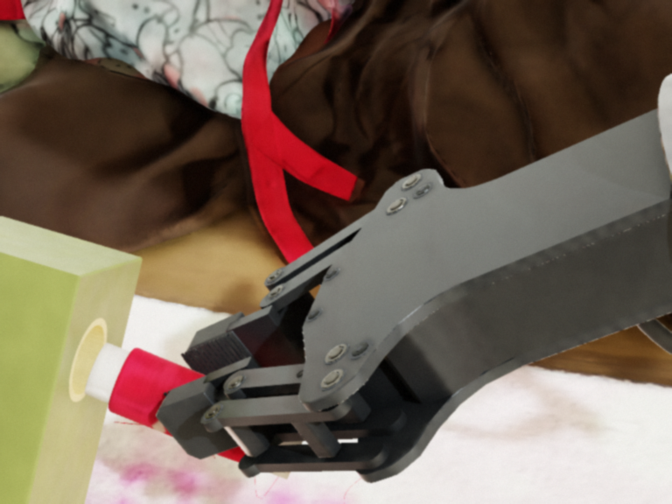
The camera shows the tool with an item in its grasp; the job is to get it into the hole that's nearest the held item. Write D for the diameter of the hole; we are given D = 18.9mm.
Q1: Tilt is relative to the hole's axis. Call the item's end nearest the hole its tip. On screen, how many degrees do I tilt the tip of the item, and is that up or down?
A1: 5°, down
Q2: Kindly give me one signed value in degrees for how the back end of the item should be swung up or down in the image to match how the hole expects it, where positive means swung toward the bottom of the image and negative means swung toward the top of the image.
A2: -5°
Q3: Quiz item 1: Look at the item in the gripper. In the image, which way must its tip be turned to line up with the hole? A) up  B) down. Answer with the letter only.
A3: B
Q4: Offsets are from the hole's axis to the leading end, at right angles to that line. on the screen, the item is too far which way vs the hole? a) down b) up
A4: a
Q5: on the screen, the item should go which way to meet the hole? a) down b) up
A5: b
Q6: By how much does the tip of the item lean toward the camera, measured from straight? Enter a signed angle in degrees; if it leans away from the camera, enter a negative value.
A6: 10°
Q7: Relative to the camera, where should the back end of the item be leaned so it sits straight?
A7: Toward the camera
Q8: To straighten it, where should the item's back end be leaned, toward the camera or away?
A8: It should be leaned toward the camera.
